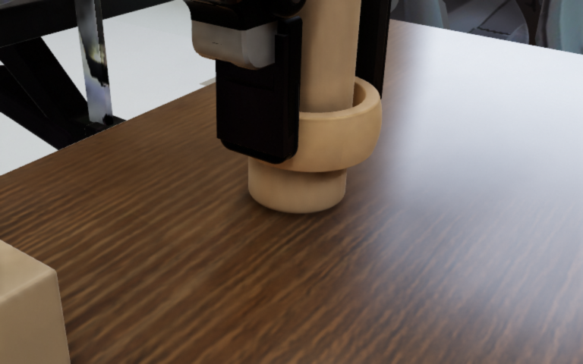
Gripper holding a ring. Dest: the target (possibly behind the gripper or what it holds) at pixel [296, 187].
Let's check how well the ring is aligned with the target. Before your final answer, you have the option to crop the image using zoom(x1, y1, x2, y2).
zoom(200, 50, 440, 290)
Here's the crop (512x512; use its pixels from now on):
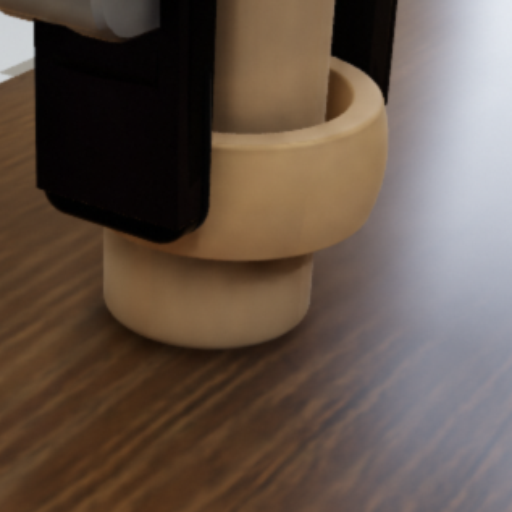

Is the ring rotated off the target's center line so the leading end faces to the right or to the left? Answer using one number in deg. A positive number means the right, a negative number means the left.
-1

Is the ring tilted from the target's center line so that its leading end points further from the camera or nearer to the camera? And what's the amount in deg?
0°
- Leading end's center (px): (225,194)
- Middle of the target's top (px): (207,293)
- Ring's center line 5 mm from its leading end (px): (227,161)
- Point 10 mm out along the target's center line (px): (209,230)
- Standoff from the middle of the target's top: 15.5 mm
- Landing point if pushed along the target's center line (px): (220,294)
